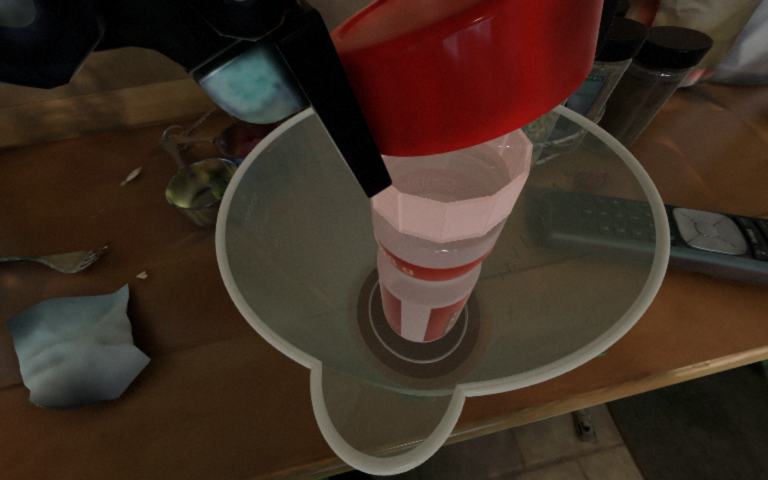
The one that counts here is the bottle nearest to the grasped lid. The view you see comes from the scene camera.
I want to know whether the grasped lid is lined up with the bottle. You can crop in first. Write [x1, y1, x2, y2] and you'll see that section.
[330, 0, 670, 340]
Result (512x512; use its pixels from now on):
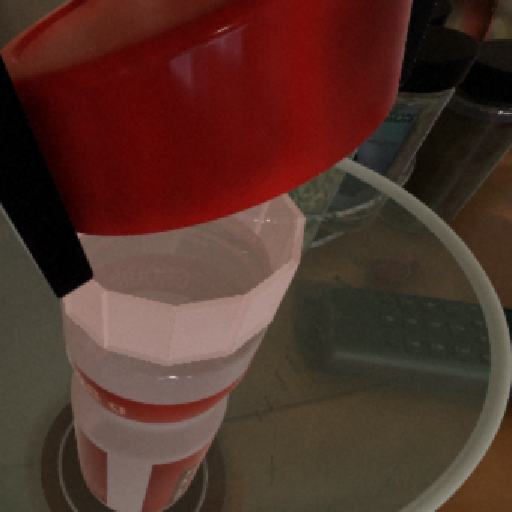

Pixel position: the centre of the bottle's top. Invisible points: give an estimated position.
(173, 216)

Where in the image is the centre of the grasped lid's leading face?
(187, 132)

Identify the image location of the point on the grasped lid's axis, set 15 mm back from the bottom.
(168, 21)

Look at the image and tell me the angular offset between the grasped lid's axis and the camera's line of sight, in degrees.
67.7 deg

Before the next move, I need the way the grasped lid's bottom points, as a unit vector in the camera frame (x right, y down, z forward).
[0.36, 0.62, 0.70]

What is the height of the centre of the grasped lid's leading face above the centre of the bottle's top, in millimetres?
15.8 mm

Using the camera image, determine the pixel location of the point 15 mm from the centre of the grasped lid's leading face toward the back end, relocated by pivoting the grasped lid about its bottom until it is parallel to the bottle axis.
(204, 15)

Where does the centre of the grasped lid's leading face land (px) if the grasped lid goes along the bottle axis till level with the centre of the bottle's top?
(175, 216)

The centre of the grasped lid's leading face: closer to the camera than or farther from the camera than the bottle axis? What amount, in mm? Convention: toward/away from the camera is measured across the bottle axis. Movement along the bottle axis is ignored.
Farther, 0.2 mm

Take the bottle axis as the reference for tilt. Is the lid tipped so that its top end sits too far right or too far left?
left

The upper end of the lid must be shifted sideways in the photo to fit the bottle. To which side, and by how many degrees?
Right, 18.3°

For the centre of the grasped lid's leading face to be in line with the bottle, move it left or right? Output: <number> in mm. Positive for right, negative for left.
-0.4

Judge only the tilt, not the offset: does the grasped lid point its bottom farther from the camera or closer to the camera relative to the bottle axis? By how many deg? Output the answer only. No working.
Closer, 2.9 deg

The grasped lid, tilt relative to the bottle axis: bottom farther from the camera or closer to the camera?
Closer

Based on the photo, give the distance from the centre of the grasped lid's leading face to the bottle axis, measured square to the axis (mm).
0.5 mm

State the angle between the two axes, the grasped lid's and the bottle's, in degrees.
18.6 deg
